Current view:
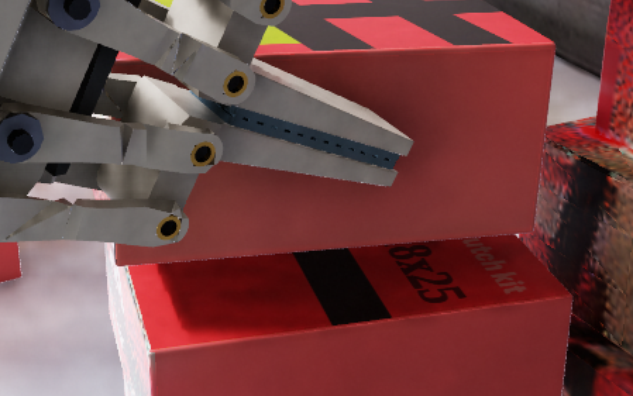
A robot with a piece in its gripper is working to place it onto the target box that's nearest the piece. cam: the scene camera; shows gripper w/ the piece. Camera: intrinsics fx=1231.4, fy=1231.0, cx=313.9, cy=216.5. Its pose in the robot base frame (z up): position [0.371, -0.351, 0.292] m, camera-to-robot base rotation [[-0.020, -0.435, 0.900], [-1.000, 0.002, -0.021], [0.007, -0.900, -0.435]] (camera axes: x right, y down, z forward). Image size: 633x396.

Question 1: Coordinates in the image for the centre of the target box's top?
(313,228)
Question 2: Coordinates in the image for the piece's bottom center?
(281,173)
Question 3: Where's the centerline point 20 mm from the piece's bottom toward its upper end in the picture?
(283,113)
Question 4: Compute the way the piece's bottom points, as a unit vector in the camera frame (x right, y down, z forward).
[-0.04, 0.92, 0.39]
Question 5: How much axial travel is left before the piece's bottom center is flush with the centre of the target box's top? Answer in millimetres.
12.3 mm
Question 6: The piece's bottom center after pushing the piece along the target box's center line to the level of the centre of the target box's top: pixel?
(281,209)
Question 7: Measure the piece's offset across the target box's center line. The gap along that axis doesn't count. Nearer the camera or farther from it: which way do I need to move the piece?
Nearer the camera.
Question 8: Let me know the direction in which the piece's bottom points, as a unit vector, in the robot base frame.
[-0.05, 0.03, -1.00]
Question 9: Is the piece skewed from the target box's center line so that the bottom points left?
Yes
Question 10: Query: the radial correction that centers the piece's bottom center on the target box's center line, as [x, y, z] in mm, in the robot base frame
[-13.7, -9.9, 0.0]
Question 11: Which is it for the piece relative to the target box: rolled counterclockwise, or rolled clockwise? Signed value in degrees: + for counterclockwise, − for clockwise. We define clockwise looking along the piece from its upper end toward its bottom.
0.6
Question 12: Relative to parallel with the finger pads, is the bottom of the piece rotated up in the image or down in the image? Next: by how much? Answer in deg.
65.8 deg down
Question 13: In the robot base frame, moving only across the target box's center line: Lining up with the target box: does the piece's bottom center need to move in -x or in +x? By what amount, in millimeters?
13.7 mm -x
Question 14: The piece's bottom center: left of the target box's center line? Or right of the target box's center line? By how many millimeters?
10.0 mm left
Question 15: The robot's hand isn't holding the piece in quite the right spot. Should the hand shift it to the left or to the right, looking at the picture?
It should shift it to the right.
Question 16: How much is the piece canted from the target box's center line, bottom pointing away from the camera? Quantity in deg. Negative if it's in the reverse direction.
-2.7
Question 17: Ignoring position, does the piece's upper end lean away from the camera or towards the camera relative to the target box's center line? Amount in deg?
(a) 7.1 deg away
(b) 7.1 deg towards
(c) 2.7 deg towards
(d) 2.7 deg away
d
